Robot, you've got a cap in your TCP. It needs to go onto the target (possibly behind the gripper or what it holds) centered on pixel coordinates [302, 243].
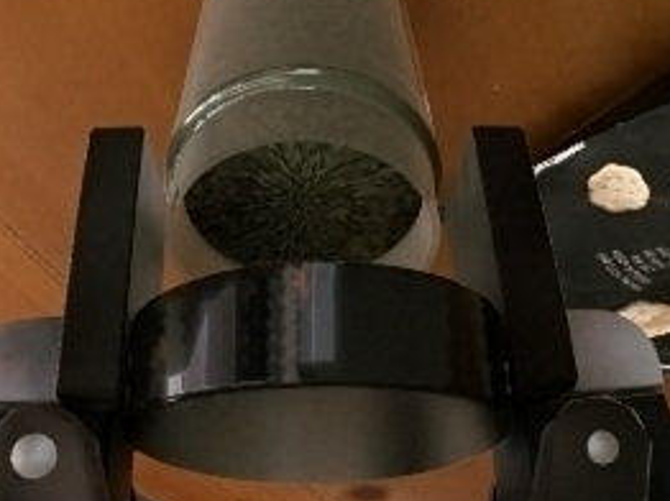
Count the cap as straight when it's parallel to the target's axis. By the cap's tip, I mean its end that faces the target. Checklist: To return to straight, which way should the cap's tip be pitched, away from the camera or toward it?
The tip should be pitched 14.5° away from the camera.
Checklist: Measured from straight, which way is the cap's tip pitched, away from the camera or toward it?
The tip is pitched 14.5° toward the camera.
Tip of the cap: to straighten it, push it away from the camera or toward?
Away
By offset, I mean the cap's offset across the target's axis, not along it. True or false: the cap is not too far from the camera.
True
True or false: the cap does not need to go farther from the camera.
False
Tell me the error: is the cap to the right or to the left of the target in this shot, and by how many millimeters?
To the right, 1.9 millimeters
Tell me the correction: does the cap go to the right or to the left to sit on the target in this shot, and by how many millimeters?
To the left, 1.9 millimeters
